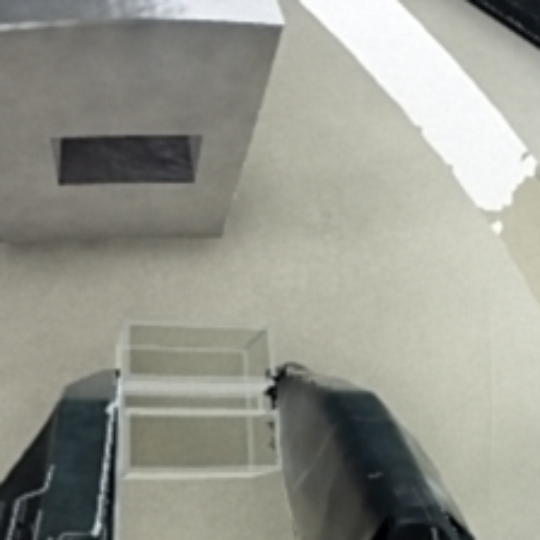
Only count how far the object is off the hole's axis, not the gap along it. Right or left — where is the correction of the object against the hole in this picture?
Left

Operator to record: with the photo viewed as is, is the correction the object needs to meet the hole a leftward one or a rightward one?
Leftward

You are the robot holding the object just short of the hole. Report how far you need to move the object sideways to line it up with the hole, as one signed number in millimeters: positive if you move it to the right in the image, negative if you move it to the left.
-11.1 mm

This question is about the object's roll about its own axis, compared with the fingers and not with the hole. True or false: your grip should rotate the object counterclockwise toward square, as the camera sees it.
True

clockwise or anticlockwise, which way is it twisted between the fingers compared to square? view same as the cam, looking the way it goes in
clockwise

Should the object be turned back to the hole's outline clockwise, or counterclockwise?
counterclockwise

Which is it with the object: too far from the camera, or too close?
Too far from the camera, 11.8 mm.

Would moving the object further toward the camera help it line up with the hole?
Yes

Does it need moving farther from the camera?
No.
